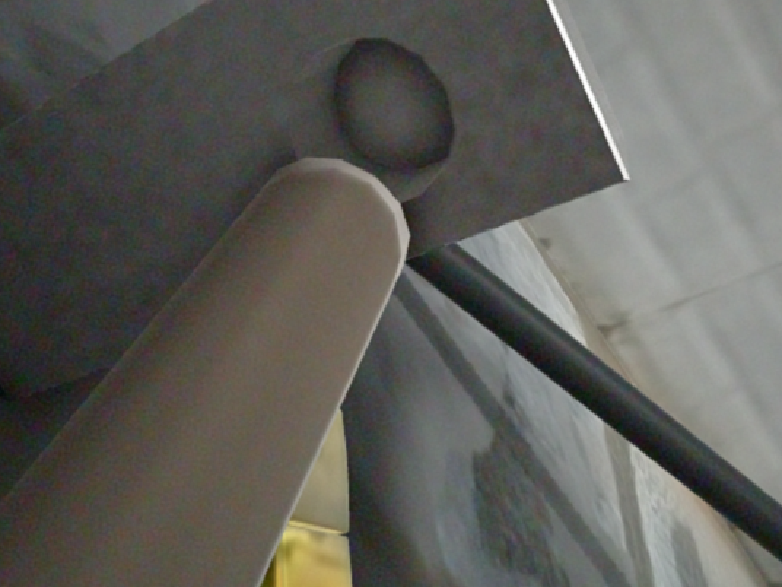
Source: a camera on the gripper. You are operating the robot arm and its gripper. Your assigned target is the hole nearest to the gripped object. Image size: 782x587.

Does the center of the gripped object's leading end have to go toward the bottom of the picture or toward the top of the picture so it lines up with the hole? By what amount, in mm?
Up, 16.5 mm
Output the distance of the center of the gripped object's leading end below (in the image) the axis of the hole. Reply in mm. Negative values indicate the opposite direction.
16.5
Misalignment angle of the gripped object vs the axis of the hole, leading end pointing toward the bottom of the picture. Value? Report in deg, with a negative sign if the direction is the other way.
-14
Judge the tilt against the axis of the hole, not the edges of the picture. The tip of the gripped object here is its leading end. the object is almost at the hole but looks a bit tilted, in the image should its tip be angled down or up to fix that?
its tip should be angled down.
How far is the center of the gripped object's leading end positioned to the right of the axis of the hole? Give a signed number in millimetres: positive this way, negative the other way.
-4.5
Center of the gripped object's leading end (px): (332, 226)
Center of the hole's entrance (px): (367, 125)
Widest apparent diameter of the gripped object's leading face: 156 px
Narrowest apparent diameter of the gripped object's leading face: 123 px
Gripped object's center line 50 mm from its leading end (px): (193, 471)
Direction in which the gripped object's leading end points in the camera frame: [0.34, -0.53, 0.78]
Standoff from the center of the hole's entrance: 3.2 mm
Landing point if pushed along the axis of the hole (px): (338, 220)
